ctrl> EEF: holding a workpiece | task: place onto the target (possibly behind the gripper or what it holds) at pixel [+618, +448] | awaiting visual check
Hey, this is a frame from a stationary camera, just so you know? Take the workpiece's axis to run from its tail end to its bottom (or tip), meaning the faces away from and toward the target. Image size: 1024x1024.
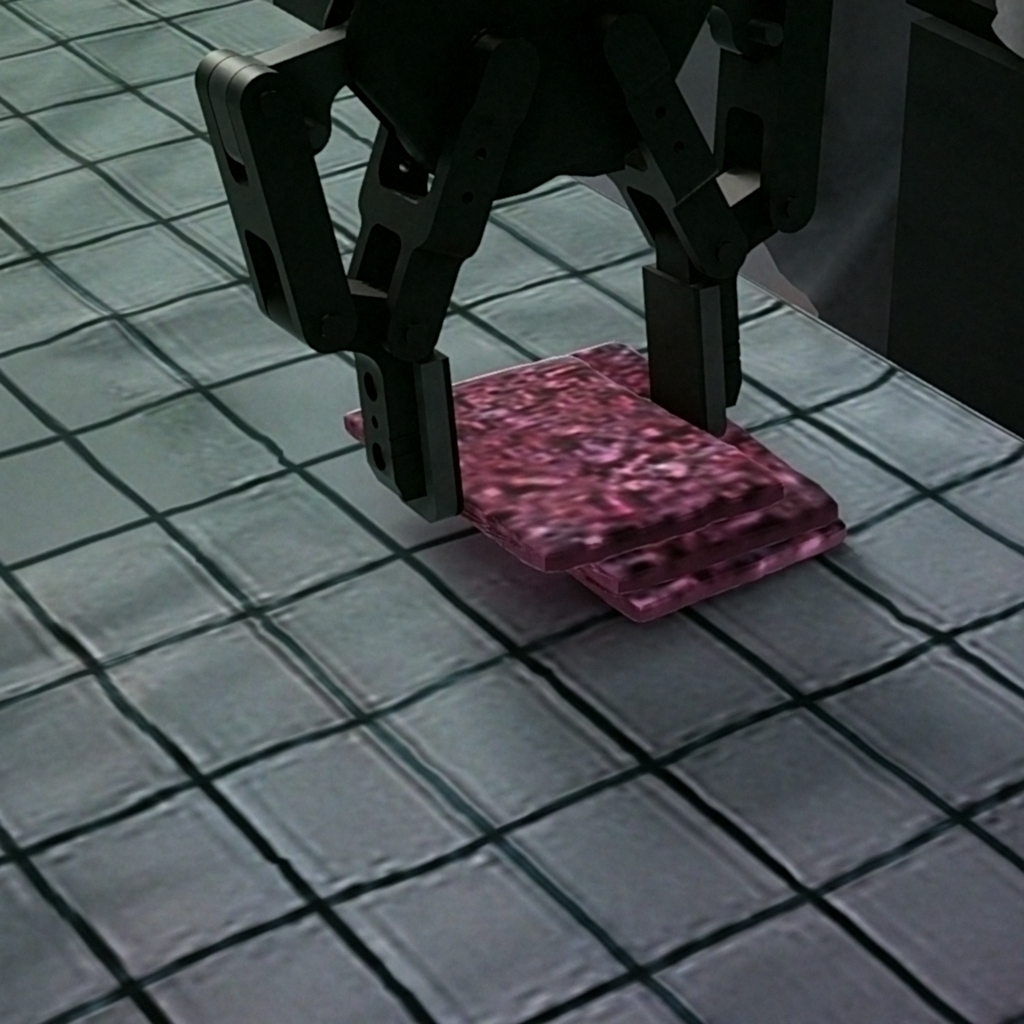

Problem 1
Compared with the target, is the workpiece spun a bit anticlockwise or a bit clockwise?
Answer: clockwise
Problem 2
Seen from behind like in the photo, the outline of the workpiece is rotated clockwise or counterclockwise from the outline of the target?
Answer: clockwise
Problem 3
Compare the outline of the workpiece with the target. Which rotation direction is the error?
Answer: Clockwise
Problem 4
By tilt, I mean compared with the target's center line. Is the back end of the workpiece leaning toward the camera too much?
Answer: No
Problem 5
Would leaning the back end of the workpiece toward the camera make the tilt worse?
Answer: No
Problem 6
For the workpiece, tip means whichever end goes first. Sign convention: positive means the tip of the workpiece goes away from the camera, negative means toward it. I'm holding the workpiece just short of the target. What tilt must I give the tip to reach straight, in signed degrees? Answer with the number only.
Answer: 7
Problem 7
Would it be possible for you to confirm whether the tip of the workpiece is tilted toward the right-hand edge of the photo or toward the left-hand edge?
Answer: It is tilted toward the right-hand edge.
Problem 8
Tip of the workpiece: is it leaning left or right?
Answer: Right.
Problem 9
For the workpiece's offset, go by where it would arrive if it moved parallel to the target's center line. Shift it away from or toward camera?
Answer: Away
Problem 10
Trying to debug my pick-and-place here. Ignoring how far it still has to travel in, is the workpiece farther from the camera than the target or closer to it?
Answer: Closer
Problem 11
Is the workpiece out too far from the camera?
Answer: No
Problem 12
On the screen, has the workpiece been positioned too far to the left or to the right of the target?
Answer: It has been positioned too far to the left.
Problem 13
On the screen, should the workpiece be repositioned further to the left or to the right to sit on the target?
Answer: It should be repositioned further to the right.
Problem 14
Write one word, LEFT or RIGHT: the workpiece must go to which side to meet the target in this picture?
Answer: RIGHT
